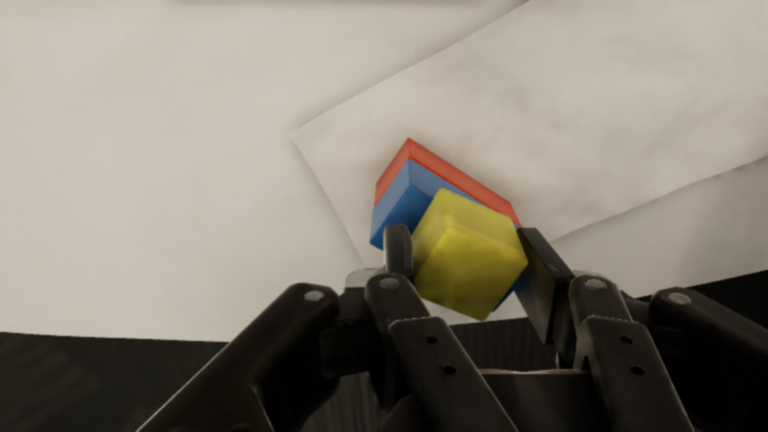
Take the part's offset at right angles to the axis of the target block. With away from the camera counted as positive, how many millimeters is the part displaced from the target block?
-10.3 mm

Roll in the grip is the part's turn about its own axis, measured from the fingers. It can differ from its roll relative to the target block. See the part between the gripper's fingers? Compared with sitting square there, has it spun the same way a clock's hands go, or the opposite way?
It has spun the same way as a clock's hands, by 24°.

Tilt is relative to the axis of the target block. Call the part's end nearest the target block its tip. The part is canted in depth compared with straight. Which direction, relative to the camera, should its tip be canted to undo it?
Away from the camera

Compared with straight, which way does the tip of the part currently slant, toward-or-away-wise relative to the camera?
Toward the camera

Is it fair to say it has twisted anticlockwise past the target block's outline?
Yes

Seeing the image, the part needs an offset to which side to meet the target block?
The left
